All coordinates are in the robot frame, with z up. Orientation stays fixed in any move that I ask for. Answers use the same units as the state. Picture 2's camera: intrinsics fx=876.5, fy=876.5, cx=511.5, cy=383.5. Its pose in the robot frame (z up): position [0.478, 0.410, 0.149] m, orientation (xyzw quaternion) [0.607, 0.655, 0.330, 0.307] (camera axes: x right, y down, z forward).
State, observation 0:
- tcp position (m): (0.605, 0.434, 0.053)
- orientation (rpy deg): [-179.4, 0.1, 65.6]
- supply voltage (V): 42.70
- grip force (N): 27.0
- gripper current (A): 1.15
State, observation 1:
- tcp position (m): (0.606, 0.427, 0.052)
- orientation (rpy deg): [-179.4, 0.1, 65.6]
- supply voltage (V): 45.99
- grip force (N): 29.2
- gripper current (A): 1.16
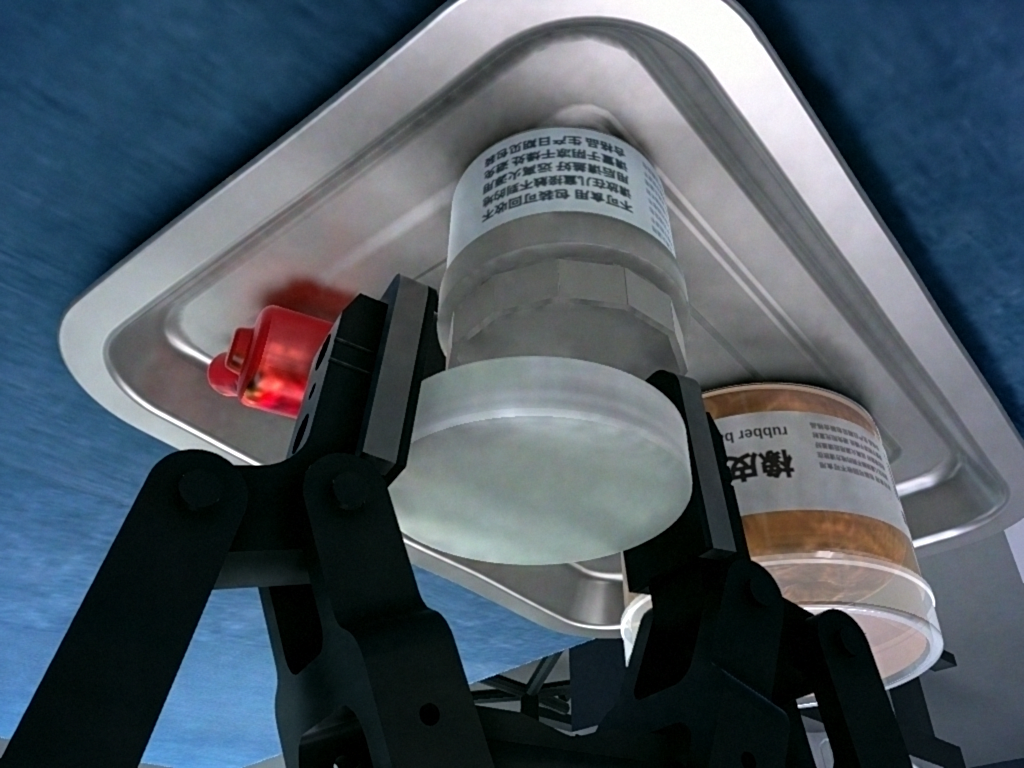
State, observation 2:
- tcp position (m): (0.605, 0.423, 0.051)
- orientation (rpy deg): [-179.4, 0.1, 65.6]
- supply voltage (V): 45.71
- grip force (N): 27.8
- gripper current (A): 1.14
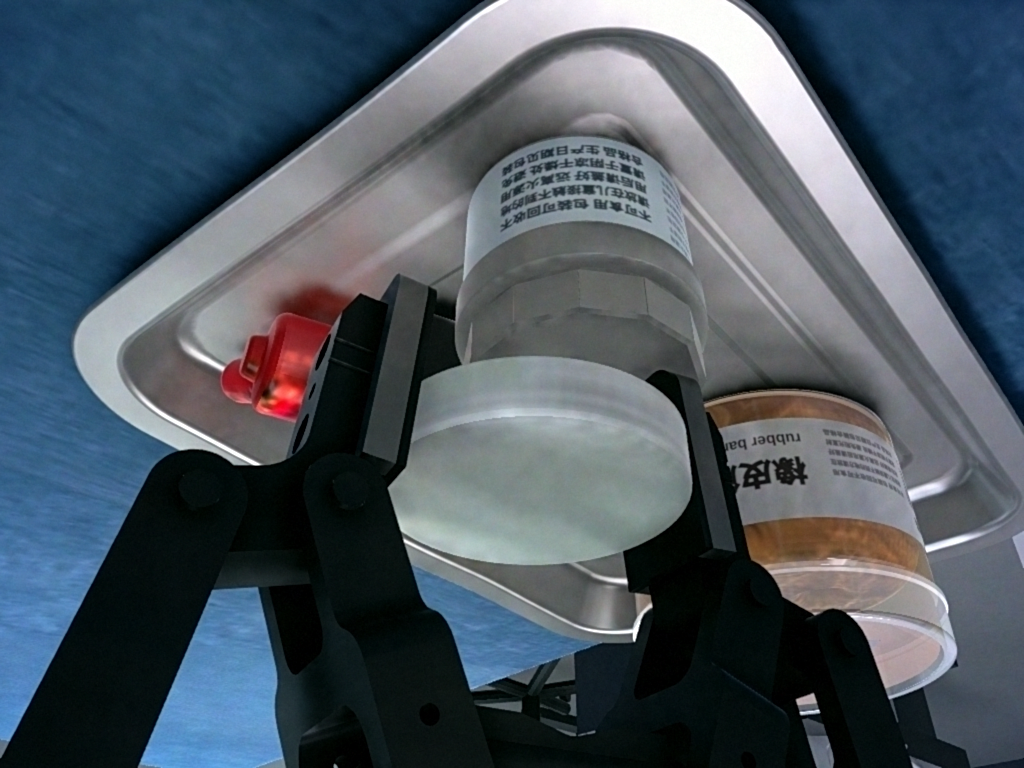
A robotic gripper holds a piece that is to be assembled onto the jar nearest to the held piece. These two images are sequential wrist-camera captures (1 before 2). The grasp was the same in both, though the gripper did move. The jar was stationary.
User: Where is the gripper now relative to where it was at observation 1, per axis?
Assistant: (-0.001, -0.004, -0.001)
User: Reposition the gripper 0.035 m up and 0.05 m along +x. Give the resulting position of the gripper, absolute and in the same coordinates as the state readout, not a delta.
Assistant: (0.655, 0.423, 0.086)
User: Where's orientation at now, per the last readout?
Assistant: [-179.4, 0.1, 65.6]
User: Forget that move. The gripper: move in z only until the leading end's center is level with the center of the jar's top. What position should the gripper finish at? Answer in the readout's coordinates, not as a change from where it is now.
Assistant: (0.605, 0.423, 0.033)
